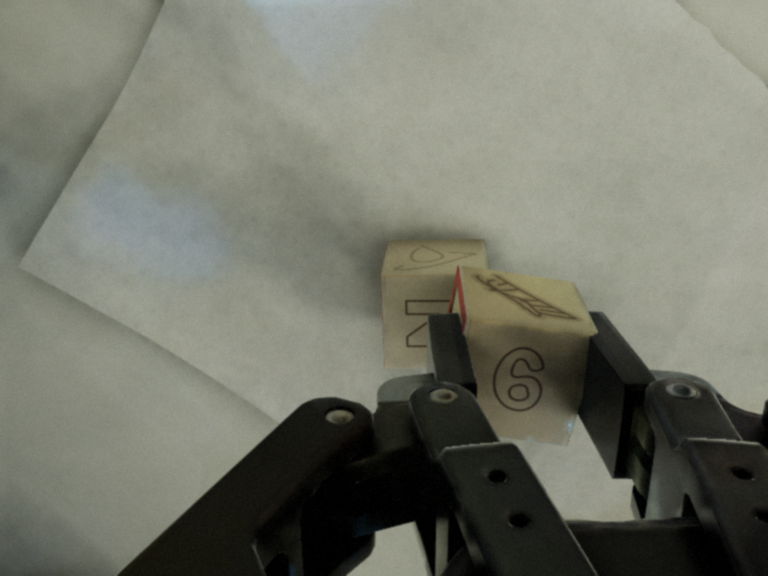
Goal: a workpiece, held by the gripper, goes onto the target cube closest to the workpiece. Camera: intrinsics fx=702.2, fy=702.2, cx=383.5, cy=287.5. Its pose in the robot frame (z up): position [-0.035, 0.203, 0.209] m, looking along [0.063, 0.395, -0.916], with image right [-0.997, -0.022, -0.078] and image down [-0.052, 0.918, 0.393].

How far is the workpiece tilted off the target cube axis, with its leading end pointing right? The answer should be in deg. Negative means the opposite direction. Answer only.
-2
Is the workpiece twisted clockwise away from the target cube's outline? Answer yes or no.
Yes
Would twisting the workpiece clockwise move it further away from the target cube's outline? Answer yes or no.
Yes
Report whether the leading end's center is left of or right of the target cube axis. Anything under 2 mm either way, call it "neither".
right
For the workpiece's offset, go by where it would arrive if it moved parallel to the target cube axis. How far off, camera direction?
3 mm too close to the camera.
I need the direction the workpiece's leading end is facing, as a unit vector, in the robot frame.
[0.04, -0.03, -1.00]
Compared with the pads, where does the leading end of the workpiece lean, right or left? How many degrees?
3 degrees right
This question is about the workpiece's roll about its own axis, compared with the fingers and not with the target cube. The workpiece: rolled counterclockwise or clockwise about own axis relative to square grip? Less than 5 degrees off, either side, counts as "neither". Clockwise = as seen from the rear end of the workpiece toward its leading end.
clockwise
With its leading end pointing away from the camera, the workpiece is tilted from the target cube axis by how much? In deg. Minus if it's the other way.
-2
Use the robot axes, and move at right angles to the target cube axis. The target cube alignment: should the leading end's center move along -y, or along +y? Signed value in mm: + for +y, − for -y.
6
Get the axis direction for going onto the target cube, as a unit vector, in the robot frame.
[0.00, 0.00, -1.00]
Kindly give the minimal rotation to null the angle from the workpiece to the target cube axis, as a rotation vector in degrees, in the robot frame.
[2, 2, 0]
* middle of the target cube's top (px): [435, 323]
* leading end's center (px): [502, 323]
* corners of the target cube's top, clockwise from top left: [380, 274], [490, 274], [488, 371], [384, 370]
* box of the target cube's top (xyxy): [380, 274, 490, 371]
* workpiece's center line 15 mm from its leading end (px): [510, 352]
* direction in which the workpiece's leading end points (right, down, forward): [0.04, -0.42, 0.91]
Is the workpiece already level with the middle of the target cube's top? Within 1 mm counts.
no
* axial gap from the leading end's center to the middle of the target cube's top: 9 mm
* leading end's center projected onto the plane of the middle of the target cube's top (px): [500, 309]
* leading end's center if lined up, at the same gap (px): [435, 338]
